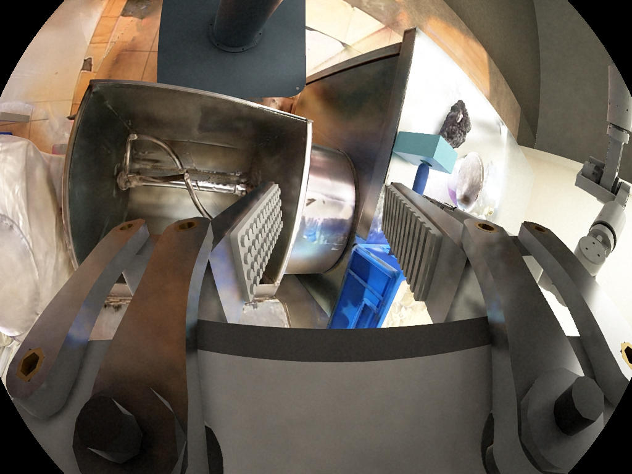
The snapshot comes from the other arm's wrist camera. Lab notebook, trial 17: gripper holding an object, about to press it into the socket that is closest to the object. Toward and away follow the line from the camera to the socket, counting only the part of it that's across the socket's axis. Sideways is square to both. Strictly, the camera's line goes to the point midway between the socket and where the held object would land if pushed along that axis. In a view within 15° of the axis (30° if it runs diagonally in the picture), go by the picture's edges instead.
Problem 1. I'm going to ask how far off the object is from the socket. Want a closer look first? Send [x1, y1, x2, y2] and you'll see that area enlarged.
[370, 110, 470, 210]
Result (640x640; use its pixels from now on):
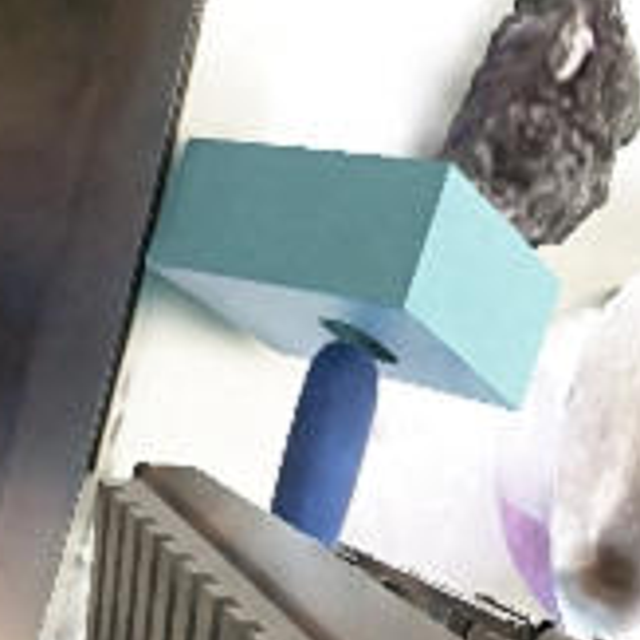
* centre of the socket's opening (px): (359, 341)
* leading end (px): (353, 344)
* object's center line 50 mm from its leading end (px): (313, 494)
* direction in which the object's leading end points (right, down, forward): [0.23, -0.93, -0.29]
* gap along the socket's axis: 1.6 mm
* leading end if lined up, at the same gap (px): (358, 345)
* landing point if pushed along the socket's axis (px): (354, 340)
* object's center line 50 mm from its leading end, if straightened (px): (301, 488)
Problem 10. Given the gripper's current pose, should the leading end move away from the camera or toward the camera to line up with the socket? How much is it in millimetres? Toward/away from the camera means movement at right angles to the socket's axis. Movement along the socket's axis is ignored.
Hard to tell from this view: probably between 16.0 mm toward and 7.0 mm away. A closer look or another angle would help.
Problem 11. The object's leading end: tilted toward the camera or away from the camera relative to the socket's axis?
toward
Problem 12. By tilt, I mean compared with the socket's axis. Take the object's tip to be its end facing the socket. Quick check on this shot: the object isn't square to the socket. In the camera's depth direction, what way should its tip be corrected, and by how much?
Away from the camera, 6°
